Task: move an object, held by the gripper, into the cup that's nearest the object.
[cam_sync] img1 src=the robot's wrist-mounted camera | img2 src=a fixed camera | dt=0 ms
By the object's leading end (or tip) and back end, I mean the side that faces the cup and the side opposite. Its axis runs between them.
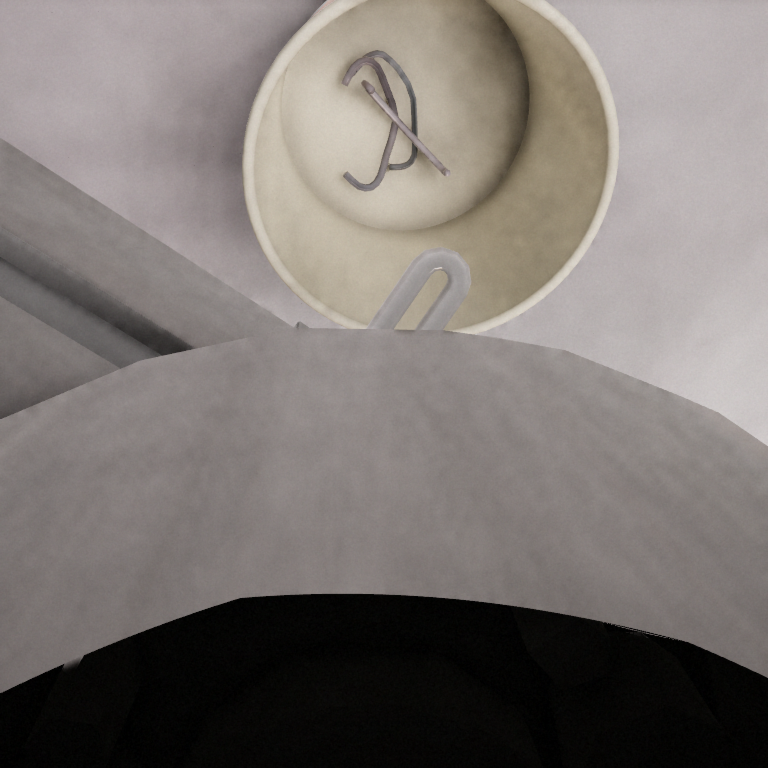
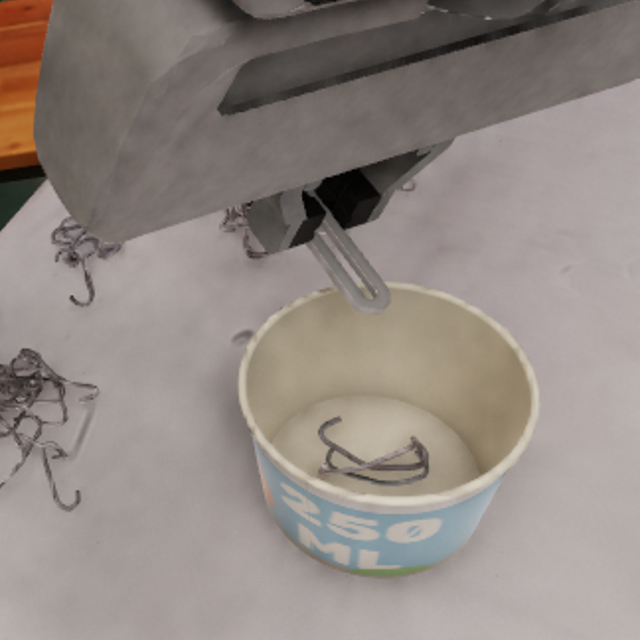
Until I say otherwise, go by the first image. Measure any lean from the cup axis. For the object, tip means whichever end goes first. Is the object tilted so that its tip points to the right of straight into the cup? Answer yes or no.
no

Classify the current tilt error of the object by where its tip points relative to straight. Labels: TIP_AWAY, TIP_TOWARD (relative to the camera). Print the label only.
TIP_AWAY

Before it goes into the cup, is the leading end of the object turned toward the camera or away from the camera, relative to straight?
away

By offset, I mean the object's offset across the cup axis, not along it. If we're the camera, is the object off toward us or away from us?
away from us

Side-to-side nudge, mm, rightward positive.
22 mm
